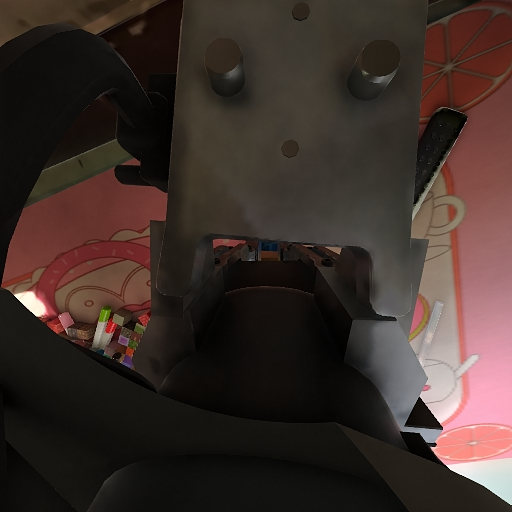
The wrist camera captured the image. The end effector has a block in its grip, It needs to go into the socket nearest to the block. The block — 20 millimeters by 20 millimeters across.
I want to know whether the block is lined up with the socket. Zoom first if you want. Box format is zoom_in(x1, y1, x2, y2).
zoom_in(230, 210, 330, 310)
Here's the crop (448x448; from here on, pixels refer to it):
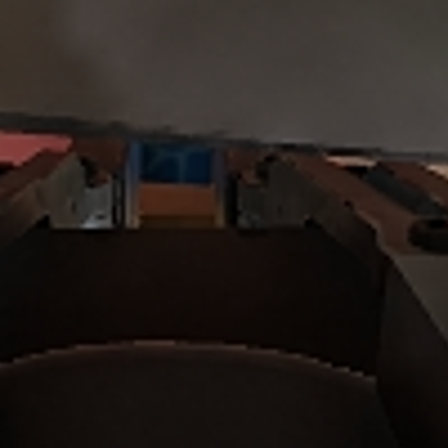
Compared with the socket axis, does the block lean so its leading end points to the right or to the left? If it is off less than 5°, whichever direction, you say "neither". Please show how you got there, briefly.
Leading end at (182, 177)
10 mm back along its center line: (182, 138)
If it were straight, that would be at (182, 138)
The difference has a component of 0.2 px to the right
At about 3.93 px/mm, that's 0.2 / 3.93 = 0.1 mm
Its rear end leans asin(0.1 / 10) = 1° that way, so its leading end points to the left
Final answer: neither
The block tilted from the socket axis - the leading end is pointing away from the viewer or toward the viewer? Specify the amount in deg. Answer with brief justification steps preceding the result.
If it were straight, the block would be seen about 79° from end-on
It's seen about 78° from end-on
Its rear end leans 79 - 78 = 1° toward the viewer, so its leading end points away from the viewer
Final answer: Away, 1°
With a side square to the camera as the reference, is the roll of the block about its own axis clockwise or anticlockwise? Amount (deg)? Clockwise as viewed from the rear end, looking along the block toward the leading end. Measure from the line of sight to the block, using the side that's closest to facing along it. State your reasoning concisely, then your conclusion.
Across its leading end, its midline runs from (146, 174) to (220, 179)
Square to the camera, that would run from (143, 177) to (221, 177)
So it's rolled about 17° clockwise
Final answer: Clockwise, 17°
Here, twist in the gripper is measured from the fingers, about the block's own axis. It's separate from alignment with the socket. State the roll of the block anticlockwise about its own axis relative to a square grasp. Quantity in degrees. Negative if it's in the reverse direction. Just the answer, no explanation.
-17
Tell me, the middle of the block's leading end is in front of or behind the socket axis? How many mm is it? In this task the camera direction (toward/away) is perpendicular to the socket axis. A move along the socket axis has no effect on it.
Can't tell exactly from this view: somewhere between 13.0 mm in front and 8.0 mm behind. A closer look or another angle would help.
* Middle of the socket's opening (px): (180, 223)
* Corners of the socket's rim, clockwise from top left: (140, 214), (219, 214), (225, 234), (137, 234)
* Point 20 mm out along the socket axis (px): (180, 150)
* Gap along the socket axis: 13.6 mm
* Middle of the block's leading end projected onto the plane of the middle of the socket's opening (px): (182, 228)
